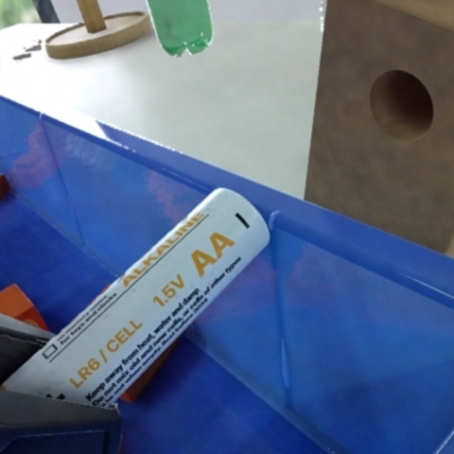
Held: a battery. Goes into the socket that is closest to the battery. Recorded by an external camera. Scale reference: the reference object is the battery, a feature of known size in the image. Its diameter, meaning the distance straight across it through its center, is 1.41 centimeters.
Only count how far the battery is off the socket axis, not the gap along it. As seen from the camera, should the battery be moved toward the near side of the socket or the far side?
near
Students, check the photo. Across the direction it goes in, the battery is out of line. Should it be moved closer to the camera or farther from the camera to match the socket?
Closer
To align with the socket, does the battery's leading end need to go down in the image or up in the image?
up
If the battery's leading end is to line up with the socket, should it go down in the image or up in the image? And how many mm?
up, 1.9 mm
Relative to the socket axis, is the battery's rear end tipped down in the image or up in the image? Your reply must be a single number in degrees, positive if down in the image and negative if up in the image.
11
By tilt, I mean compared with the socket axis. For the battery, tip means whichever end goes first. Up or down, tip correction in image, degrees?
Down 11°
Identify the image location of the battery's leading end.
[242, 215]
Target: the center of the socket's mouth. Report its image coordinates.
[399, 106]
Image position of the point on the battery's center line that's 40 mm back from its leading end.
[76, 376]
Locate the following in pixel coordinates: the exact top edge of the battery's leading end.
[217, 187]
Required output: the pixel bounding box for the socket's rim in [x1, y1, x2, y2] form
[369, 70, 433, 141]
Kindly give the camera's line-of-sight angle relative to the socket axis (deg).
42°
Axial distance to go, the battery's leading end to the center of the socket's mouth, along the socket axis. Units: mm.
48.5 mm
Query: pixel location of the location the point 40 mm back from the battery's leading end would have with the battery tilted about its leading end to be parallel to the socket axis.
[46, 339]
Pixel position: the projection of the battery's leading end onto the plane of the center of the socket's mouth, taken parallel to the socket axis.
[401, 115]
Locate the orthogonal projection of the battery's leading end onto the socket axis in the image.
[239, 205]
